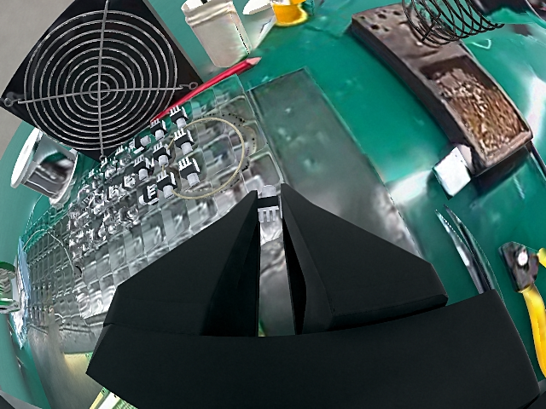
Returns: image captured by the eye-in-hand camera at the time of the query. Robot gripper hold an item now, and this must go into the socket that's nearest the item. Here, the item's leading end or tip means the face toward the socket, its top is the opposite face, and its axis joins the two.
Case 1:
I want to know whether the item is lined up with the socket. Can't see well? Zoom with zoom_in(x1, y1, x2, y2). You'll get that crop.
zoom_in(230, 160, 330, 260)
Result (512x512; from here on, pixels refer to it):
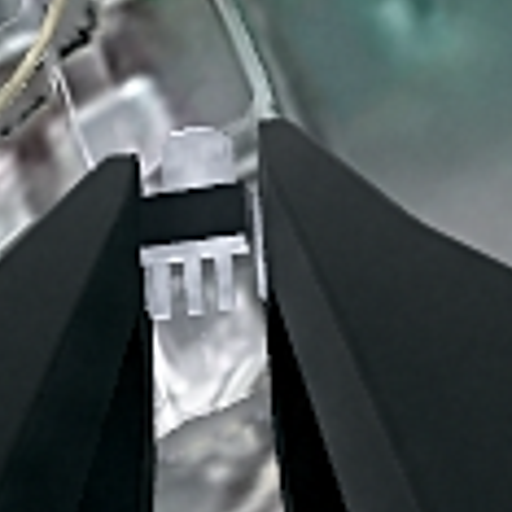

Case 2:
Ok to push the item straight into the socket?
Yes. It's lined up and straight, so guide it straight in.

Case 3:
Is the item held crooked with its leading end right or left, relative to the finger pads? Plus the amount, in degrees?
right, 12.6°
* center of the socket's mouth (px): (233, 262)
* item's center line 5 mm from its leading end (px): (202, 231)
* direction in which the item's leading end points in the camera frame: [0.24, 0.29, 0.93]
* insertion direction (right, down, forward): [0.25, 0.26, 0.93]
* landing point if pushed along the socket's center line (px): (243, 274)
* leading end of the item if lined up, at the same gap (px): (205, 234)
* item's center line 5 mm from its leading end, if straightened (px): (201, 232)
